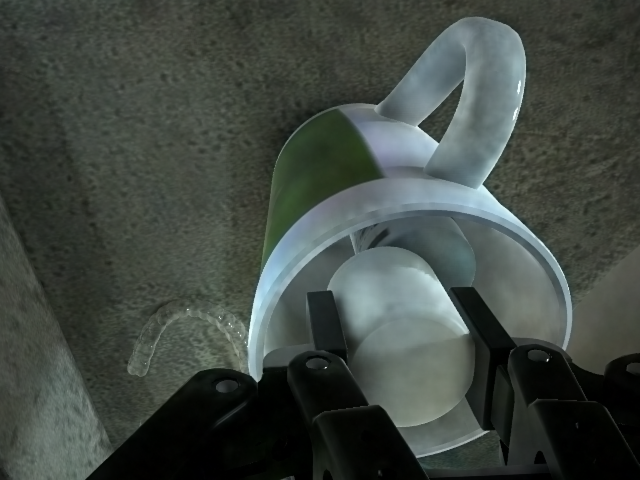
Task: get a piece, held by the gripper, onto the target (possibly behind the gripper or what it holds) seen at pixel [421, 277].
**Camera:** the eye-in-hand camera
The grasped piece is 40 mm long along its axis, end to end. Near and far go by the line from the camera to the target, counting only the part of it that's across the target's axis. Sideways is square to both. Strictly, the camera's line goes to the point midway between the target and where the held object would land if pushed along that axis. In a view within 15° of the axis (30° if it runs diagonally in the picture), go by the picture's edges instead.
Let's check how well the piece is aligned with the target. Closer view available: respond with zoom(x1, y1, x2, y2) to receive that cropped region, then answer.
zoom(250, 130, 560, 440)
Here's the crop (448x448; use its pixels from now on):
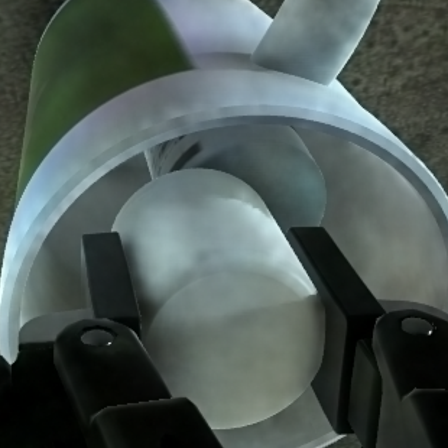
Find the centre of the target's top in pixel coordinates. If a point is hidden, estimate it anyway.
(247, 213)
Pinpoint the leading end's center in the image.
(191, 245)
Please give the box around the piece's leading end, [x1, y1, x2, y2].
[108, 168, 273, 318]
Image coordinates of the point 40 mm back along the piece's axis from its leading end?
(230, 349)
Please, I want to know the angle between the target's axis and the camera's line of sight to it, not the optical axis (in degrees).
37°
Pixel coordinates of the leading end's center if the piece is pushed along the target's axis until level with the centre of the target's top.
(186, 232)
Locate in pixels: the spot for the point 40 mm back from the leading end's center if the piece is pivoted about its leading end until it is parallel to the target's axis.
(236, 385)
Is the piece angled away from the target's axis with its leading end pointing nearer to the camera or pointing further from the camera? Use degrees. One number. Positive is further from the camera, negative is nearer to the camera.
11
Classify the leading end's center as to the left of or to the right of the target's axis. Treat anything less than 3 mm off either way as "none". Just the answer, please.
Left
